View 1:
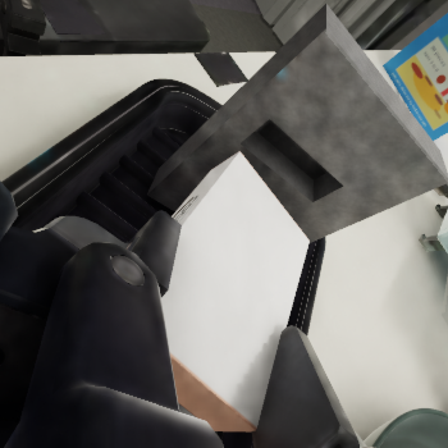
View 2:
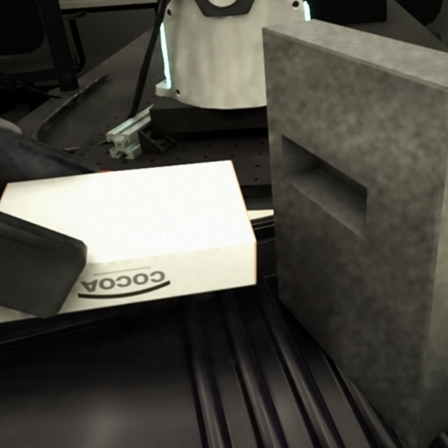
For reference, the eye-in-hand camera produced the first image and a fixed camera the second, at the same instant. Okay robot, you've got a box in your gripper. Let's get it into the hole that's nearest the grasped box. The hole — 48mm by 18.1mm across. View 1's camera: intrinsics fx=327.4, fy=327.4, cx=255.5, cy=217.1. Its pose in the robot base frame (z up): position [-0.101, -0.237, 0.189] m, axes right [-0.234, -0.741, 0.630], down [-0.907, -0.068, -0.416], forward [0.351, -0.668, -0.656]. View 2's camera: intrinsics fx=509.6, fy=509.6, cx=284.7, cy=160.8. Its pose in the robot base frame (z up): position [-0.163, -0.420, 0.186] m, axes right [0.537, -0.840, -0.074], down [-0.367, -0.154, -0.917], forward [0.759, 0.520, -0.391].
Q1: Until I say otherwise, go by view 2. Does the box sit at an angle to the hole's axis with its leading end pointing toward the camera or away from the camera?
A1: Toward
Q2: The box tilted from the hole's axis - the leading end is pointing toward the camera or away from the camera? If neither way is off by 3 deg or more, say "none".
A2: Toward
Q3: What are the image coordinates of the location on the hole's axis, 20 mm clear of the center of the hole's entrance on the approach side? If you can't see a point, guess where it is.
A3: (265, 200)
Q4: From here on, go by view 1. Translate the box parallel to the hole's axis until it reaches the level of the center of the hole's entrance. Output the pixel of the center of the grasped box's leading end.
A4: (268, 164)
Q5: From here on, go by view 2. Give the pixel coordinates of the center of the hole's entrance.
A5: (319, 182)
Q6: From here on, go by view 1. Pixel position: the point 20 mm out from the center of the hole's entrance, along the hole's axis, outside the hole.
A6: (290, 199)
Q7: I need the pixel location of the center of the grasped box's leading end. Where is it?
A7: (261, 206)
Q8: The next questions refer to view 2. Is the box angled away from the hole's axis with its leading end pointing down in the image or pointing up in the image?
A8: Down
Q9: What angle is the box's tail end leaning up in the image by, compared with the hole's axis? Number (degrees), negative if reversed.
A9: 12
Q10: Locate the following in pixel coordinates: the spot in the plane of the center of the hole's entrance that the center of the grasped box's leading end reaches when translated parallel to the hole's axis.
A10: (307, 194)
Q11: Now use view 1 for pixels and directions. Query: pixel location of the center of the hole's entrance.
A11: (293, 165)
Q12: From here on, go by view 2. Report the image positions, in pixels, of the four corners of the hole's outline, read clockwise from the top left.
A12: (281, 133), (367, 187), (365, 241), (283, 178)
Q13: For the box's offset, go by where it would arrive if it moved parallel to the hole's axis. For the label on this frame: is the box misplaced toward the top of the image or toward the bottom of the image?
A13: Bottom
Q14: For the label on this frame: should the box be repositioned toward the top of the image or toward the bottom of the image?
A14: Top
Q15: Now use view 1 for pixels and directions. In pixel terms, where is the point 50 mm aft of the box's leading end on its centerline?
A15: (211, 304)
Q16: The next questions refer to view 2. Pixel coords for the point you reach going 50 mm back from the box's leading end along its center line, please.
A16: (78, 236)
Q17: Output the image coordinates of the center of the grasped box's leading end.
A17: (242, 216)
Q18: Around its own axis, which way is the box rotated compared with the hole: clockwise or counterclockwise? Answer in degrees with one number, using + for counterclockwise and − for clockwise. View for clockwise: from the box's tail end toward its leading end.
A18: -5
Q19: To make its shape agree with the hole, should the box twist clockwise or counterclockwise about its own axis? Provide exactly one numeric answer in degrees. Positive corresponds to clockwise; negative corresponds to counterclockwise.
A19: -5
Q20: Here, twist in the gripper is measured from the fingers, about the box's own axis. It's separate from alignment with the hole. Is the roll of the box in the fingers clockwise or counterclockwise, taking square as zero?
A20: Clockwise
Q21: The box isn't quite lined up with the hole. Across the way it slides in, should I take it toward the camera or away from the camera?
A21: toward
